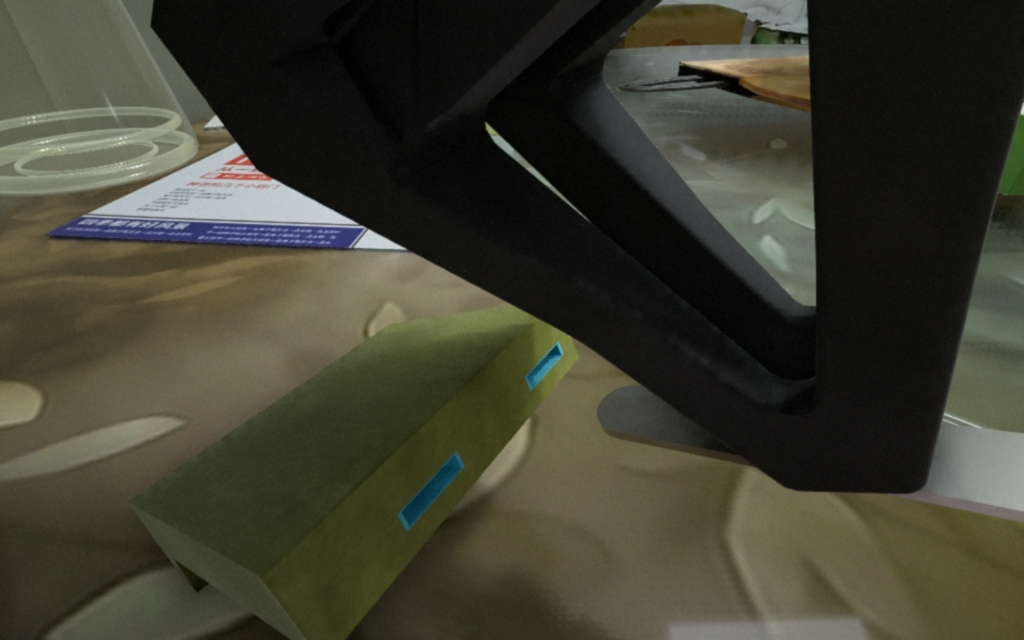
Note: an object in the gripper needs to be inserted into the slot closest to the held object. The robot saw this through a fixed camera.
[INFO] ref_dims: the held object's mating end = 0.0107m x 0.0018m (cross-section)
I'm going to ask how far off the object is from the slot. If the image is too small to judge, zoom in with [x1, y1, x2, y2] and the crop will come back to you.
[450, 290, 680, 520]
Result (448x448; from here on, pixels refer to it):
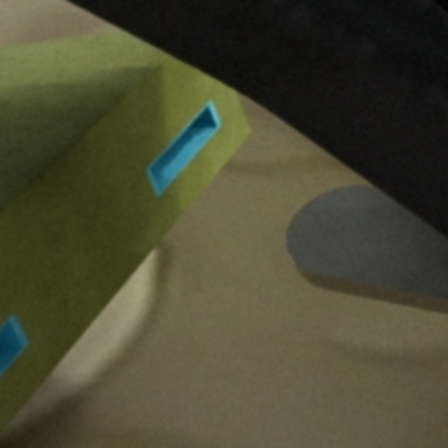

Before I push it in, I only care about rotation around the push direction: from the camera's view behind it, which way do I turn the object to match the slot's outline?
Clockwise

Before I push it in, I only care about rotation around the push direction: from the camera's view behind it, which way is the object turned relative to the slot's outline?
Counterclockwise

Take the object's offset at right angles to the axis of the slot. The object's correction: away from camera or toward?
Toward the camera.

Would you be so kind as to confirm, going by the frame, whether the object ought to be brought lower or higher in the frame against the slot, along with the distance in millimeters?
Higher, 7.6 mm

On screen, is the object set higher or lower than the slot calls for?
lower

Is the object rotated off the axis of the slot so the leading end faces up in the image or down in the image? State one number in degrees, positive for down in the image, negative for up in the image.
-7
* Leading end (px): (294, 227)
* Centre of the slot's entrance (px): (185, 146)
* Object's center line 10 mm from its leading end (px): (401, 244)
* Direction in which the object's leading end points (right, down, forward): [-0.77, -0.03, 0.64]
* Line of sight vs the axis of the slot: 53°
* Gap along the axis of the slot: 11.3 mm
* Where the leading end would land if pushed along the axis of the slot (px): (192, 225)
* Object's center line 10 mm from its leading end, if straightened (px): (400, 229)
